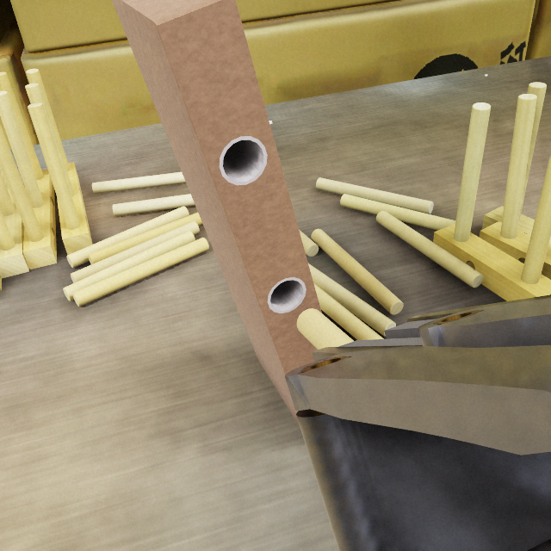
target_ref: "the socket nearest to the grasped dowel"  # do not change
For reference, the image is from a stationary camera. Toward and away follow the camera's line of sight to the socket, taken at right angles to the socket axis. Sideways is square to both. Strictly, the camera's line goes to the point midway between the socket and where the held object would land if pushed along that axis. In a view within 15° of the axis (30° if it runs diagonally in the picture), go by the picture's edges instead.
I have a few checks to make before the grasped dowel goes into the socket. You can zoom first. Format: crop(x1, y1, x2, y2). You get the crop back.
crop(240, 240, 400, 400)
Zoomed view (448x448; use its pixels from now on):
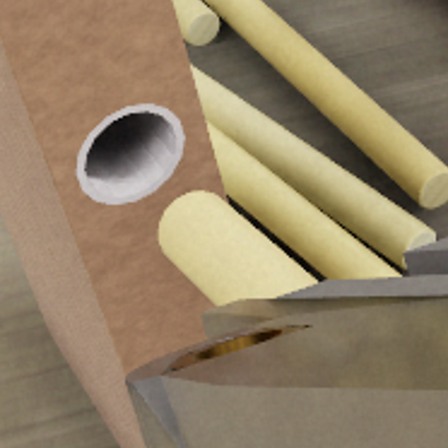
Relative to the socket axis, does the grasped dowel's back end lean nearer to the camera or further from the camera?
Nearer
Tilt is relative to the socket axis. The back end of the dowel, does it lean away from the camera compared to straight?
No
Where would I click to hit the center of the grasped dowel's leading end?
(193, 226)
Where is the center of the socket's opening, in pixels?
(131, 155)
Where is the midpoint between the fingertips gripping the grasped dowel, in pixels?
(406, 369)
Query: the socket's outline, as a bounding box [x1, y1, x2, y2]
[85, 111, 176, 197]
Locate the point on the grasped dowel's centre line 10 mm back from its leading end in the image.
(229, 259)
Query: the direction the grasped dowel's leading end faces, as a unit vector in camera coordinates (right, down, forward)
[-0.35, -0.30, 0.89]
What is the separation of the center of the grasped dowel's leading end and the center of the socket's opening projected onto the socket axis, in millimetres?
16.2
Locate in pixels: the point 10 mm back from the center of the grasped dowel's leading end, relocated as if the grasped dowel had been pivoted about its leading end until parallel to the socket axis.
(233, 276)
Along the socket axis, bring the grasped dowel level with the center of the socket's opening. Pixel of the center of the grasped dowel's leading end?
(134, 153)
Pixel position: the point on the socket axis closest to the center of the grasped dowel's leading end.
(189, 228)
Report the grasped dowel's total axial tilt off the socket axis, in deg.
14.2
